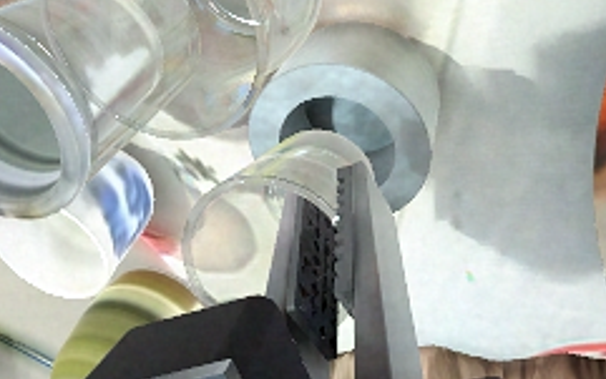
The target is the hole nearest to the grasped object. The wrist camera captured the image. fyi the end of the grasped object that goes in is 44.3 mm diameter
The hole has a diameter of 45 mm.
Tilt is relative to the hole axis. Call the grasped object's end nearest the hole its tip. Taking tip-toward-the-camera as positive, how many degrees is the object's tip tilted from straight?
-12 degrees

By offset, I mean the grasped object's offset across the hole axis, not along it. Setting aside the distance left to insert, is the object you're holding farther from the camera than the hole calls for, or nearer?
Farther

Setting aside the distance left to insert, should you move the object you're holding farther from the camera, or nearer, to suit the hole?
Nearer
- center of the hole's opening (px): (336, 149)
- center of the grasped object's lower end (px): (322, 180)
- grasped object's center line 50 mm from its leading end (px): (275, 253)
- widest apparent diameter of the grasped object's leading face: 108 px
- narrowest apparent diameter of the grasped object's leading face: 96 px
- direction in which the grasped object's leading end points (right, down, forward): [0.21, -0.27, 0.94]
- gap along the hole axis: 17.0 mm
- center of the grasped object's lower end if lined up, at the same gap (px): (324, 175)
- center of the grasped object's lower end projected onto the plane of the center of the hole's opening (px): (333, 154)
